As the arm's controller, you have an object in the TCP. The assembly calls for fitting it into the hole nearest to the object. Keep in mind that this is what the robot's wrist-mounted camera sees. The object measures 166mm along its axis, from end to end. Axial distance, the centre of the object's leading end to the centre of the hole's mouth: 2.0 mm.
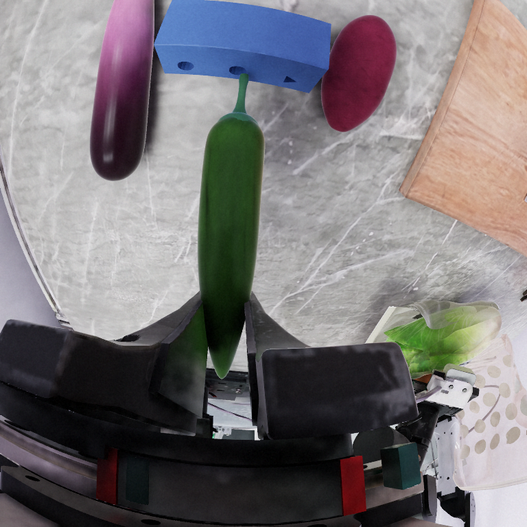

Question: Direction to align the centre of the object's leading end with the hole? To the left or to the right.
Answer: left

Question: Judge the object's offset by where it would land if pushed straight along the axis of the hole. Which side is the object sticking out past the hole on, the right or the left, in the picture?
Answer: right

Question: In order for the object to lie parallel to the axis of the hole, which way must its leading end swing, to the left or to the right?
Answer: right

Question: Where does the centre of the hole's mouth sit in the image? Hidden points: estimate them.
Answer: (237, 70)

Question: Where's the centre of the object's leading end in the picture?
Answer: (244, 75)

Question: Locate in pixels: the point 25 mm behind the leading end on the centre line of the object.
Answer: (239, 118)

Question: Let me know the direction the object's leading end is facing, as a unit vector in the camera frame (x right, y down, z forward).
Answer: [0.08, -0.98, -0.18]

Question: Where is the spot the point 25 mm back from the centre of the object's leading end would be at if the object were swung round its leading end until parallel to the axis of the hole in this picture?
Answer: (236, 118)

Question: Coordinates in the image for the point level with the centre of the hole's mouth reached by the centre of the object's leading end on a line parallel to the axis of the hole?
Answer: (245, 72)

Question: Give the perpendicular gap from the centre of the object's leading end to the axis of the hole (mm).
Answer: 3.8 mm
